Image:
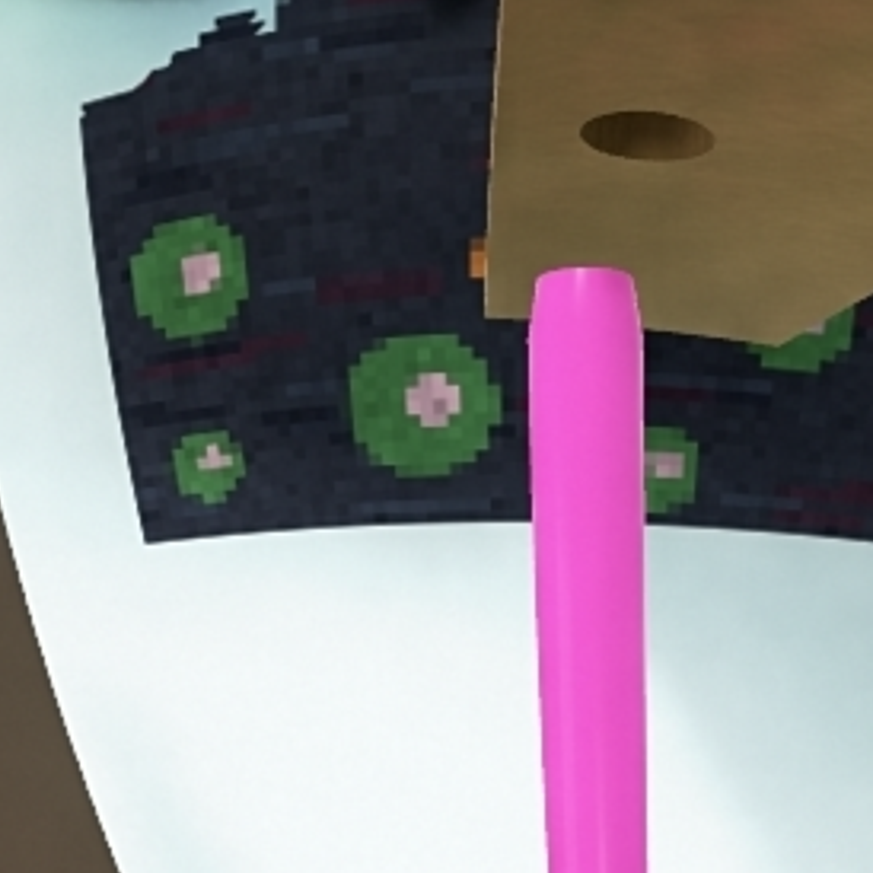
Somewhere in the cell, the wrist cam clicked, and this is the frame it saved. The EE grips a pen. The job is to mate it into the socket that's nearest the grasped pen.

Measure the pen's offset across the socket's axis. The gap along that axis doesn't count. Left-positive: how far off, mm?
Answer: 3.1 mm
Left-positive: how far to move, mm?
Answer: -3.1 mm
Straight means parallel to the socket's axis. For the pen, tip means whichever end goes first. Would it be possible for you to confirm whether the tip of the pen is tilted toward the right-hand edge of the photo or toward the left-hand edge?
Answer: It is tilted toward the left-hand edge.
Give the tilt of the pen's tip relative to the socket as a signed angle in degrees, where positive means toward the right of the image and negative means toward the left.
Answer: -5°
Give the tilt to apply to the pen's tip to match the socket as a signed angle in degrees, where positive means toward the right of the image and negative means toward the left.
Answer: +5°
